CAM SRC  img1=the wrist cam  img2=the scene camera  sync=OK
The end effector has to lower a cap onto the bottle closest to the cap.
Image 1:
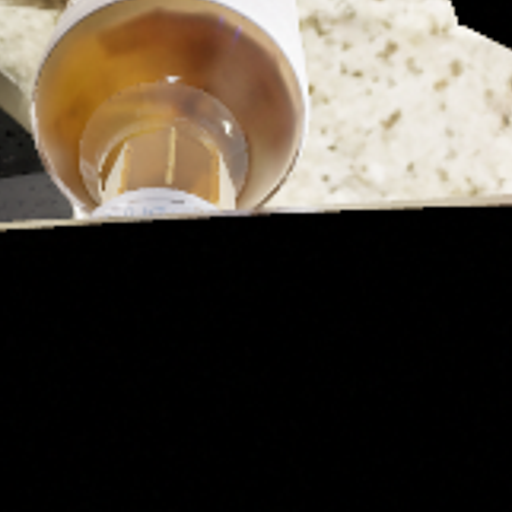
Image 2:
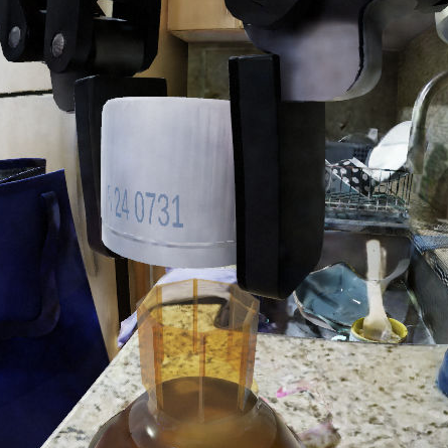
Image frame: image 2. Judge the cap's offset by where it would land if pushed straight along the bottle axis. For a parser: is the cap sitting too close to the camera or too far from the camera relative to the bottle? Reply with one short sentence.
It is too close to the camera.
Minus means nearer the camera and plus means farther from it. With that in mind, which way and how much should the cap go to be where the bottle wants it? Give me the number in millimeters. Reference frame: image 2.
+3.6 mm
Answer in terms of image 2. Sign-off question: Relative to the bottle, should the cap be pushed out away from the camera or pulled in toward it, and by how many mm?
Out away from the camera, 3.6 mm
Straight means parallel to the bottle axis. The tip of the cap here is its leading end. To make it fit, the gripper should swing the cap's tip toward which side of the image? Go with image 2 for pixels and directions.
Right
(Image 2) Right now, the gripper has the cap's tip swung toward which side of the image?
Left
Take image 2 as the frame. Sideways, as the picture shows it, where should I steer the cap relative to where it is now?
Further right
